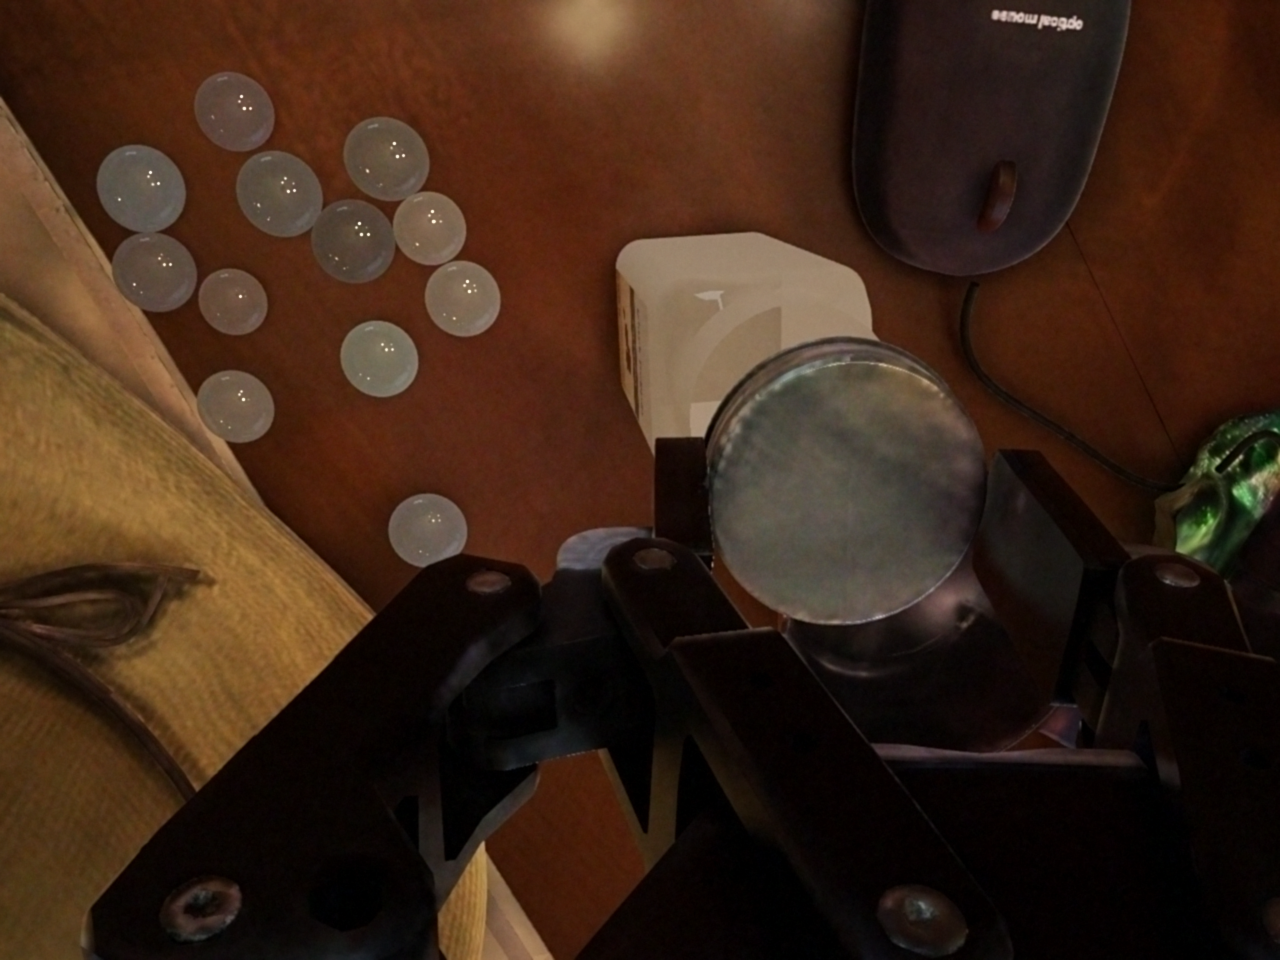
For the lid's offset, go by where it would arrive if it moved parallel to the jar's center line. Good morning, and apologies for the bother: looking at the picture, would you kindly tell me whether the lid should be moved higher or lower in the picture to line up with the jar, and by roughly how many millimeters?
Higher, by 4.7 mm

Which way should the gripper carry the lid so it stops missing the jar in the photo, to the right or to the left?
It should carry it to the left.

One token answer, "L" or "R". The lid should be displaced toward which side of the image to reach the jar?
L

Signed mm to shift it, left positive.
1.2 mm

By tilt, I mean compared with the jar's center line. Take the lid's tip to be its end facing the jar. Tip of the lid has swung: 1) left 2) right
2

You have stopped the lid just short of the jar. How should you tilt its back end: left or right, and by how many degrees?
Right, 7°
